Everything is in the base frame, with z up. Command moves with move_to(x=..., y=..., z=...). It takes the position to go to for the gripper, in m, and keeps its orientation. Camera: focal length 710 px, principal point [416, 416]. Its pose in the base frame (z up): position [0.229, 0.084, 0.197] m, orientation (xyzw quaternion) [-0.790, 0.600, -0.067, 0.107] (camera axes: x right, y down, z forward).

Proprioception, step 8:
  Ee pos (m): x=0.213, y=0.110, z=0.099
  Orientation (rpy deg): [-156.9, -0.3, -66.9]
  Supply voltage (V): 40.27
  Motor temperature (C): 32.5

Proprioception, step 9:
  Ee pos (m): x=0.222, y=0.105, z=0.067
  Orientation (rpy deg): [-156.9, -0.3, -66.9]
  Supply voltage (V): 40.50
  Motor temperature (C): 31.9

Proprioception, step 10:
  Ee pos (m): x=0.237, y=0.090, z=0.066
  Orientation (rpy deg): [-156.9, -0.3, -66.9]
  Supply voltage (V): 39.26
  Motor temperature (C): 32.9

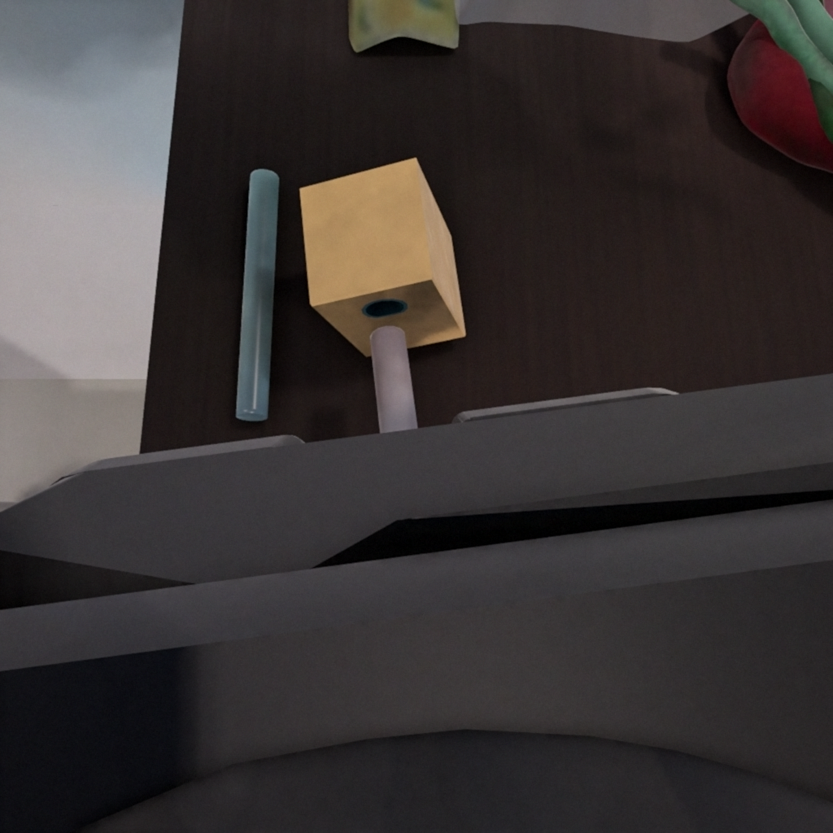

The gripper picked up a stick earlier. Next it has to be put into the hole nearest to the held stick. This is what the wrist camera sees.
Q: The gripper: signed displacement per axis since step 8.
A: x=0.024, y=-0.020, z=-0.033

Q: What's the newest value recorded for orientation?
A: [-156.9, -0.3, -66.9]

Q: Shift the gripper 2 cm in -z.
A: move_to(x=0.237, y=0.090, z=0.046)
